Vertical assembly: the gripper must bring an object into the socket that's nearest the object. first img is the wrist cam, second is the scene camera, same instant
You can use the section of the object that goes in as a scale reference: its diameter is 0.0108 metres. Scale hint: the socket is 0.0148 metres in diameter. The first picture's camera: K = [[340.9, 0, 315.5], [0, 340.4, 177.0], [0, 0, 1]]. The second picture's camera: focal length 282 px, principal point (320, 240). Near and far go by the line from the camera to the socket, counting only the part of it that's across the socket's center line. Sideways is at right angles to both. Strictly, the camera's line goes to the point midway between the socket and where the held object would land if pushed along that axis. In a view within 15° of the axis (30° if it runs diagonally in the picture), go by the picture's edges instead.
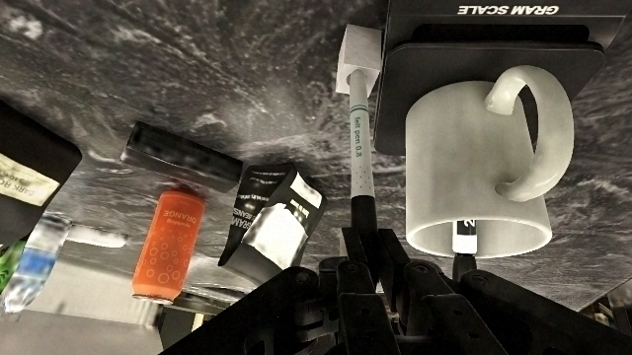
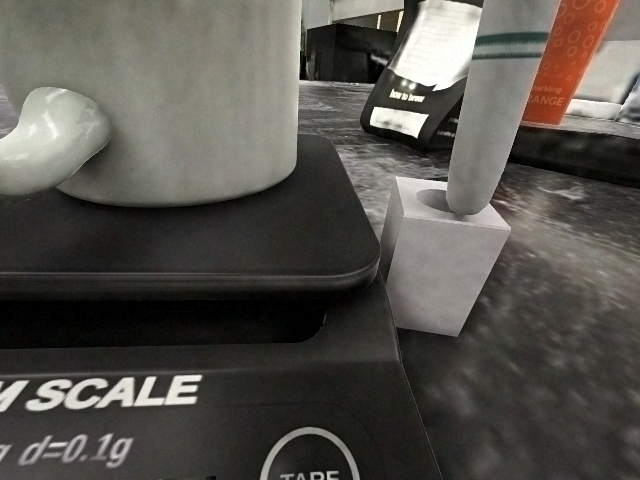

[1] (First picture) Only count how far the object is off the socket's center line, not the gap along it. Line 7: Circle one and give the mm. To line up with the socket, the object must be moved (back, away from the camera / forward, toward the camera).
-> Back, away from the camera, 8 mm
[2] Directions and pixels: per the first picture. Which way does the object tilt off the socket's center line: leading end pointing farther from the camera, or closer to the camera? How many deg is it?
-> Closer, 1°
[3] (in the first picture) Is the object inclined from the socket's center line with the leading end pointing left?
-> Yes
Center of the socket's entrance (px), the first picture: (357, 80)
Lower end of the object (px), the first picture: (357, 72)
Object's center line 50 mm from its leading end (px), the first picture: (360, 139)
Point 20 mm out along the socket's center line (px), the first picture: (355, 104)
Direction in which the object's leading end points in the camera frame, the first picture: [0.02, -0.90, 0.44]
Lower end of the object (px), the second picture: (463, 211)
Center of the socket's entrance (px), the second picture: (445, 200)
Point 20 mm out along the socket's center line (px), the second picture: (473, 117)
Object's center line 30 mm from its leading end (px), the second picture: (505, 57)
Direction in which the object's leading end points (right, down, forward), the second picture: [0.02, 0.85, 0.52]
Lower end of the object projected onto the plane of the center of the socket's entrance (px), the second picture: (462, 215)
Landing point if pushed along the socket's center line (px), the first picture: (357, 70)
